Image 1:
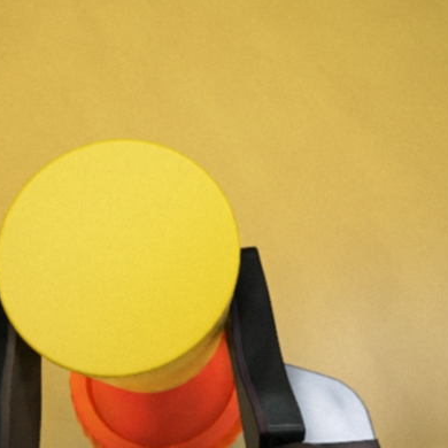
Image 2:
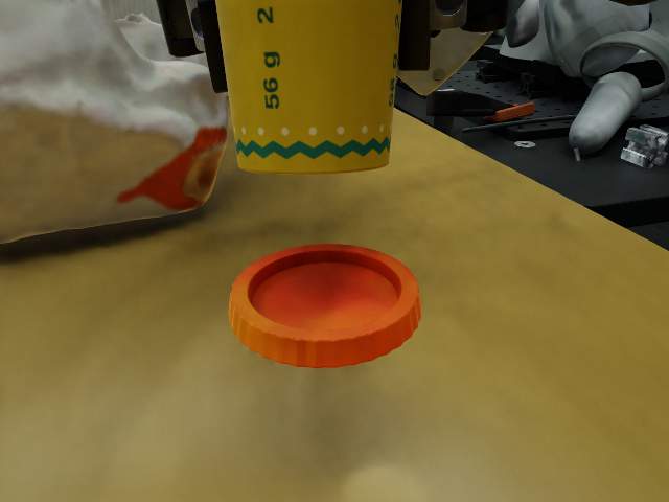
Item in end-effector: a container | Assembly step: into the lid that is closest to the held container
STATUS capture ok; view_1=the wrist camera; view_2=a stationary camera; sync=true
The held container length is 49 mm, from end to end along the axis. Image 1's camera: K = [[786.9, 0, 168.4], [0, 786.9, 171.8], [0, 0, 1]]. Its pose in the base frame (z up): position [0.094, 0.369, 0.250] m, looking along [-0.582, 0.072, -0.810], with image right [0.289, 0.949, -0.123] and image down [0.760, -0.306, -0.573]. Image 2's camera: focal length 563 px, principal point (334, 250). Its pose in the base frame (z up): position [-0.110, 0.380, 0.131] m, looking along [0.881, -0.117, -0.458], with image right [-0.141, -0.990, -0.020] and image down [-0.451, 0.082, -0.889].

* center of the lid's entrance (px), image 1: (160, 368)
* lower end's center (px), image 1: (148, 314)
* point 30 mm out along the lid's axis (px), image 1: (142, 319)
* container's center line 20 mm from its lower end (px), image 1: (137, 292)
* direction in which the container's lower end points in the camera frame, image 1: [0.09, 0.39, 0.92]
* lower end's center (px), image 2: (313, 165)
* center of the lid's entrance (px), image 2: (324, 284)
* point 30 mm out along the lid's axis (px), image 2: (321, 173)
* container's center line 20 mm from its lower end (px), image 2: (311, 75)
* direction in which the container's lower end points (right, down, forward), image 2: [0.02, 0.97, 0.26]
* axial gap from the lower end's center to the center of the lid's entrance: 32.0 mm
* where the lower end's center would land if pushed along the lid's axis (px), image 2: (318, 284)
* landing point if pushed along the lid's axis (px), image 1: (166, 367)
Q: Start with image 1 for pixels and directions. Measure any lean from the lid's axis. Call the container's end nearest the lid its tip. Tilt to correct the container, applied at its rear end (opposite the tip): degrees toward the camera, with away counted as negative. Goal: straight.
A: -12.2°
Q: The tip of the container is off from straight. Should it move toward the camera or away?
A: toward
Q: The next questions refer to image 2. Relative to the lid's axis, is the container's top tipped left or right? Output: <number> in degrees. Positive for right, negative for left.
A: 0.6
